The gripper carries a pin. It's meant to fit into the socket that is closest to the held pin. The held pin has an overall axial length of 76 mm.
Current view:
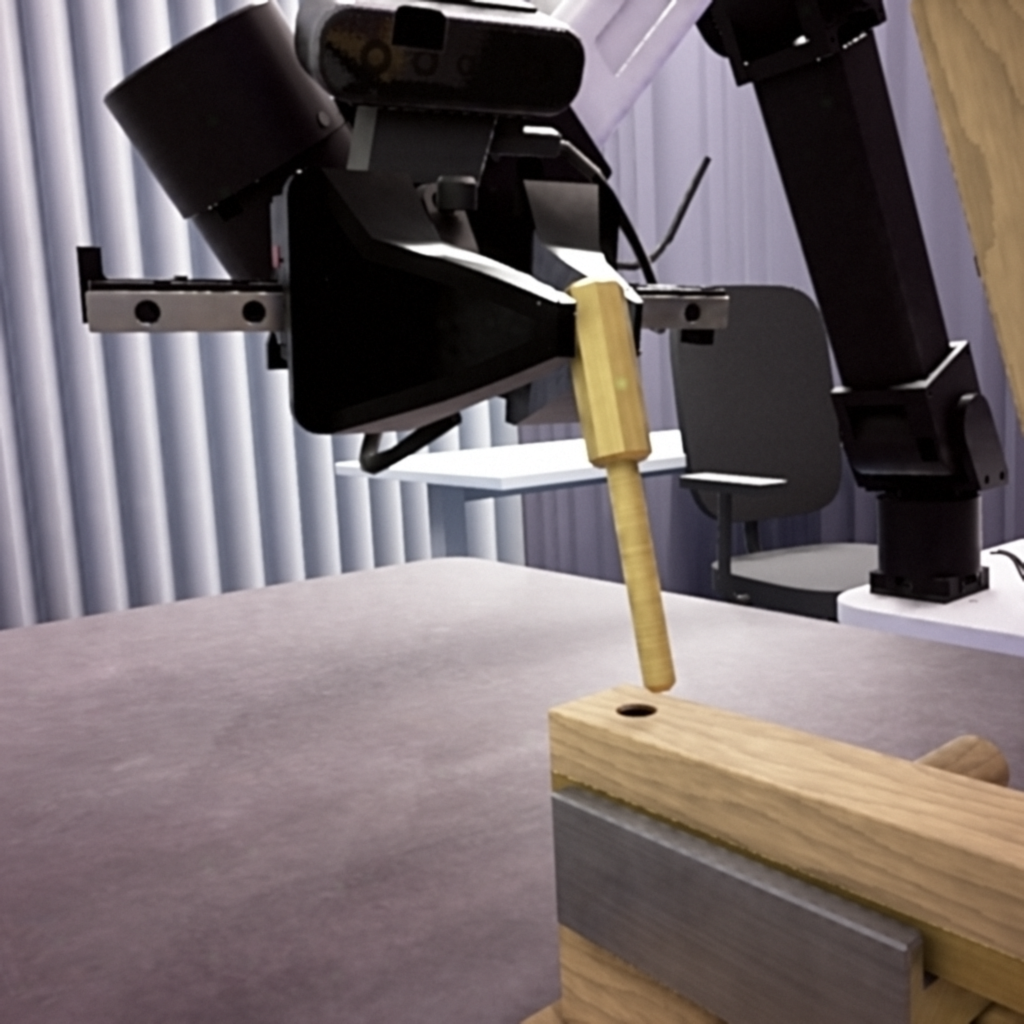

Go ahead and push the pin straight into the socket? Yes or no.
No. Swing the pin's tail end 8 degrees to the right and 14 degrees nearer to the camera, pivoting on its leading end. Move the pin 4.6 mm to the left and 7.2 mm further from the camera. Then slide it straight in.

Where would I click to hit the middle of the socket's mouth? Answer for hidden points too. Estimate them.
[636, 710]

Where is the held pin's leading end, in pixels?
[661, 691]

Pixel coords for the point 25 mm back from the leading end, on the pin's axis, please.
[637, 553]

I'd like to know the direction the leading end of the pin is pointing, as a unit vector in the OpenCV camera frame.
[0.16, 0.98, -0.13]

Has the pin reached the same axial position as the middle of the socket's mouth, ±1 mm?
No

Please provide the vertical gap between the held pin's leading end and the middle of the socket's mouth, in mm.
5.9 mm

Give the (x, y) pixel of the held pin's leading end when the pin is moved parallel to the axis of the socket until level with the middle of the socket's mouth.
[662, 723]

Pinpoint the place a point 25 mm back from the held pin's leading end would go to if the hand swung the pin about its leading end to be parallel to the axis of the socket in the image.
[656, 553]
